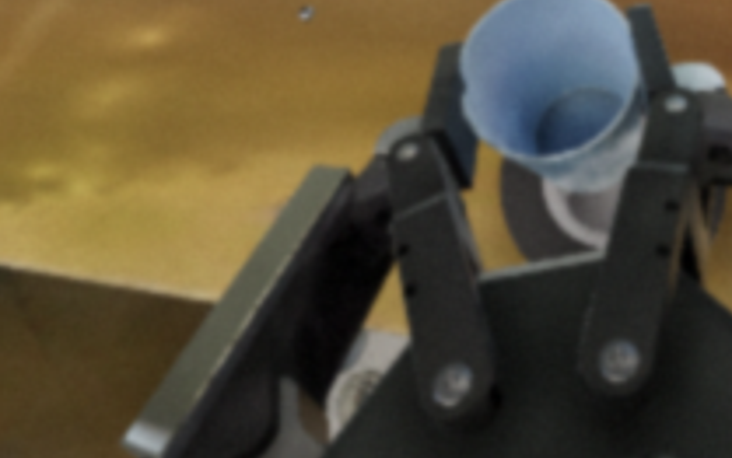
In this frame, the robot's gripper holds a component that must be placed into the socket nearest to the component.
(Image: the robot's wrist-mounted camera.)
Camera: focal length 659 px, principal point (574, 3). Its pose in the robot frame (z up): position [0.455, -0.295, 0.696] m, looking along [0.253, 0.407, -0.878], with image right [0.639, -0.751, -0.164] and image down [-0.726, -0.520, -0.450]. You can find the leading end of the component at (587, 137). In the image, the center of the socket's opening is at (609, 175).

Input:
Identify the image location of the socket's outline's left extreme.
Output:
(555, 177)
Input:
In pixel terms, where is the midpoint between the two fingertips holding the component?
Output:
(551, 51)
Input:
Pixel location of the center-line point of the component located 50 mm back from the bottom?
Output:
(558, 87)
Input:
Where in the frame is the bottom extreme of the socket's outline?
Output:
(611, 233)
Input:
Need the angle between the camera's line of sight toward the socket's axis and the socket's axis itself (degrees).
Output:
14 degrees
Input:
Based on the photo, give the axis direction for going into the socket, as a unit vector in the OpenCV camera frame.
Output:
[0.16, 0.45, 0.88]
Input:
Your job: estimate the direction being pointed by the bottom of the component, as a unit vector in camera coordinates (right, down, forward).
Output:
[0.18, 0.46, 0.87]
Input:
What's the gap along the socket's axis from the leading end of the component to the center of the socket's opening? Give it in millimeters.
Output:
Hard to tell from nearly end-on: probably 14 to 41 mm. A look from the side would settle it.
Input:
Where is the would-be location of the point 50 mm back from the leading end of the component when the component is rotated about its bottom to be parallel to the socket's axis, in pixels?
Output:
(560, 89)
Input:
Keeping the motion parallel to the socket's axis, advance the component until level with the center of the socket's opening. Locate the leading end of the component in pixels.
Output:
(598, 157)
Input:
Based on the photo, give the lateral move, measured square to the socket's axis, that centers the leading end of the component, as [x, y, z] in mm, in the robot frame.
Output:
[-2.3, -7.8, 0.0]
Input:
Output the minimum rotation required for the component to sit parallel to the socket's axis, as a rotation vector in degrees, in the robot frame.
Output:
[1, 0, 0]
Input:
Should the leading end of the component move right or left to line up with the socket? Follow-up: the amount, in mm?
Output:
Right, 4 mm
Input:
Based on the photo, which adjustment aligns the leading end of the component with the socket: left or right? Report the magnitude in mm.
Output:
Right, 4 mm
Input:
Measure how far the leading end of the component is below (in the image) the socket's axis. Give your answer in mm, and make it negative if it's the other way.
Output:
-7
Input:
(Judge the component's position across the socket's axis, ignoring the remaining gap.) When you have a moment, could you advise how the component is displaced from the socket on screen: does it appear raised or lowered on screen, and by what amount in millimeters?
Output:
Raised, 7 mm
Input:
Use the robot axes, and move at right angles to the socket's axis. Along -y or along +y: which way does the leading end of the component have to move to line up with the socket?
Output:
-y
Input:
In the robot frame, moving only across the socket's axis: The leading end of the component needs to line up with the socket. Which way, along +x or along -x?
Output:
-x
